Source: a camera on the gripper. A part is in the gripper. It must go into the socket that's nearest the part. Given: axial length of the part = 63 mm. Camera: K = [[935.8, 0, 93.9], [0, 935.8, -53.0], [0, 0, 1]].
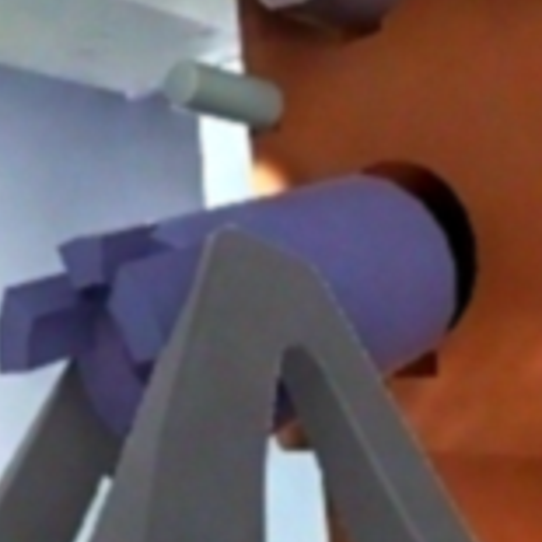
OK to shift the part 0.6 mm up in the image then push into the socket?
No. Swing the part's back end 14.3° up in the image and 6.7° away from the camera, pivoting on its leading end. Then make that move, and push it straight in.
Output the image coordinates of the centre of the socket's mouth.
(398, 264)
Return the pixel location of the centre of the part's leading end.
(370, 264)
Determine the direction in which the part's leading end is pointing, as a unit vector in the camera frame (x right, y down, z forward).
[0.72, 0.04, 0.69]
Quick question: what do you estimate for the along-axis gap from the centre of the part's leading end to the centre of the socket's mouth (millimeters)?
7.0 mm
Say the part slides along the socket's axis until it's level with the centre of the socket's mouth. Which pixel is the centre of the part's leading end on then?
(397, 268)
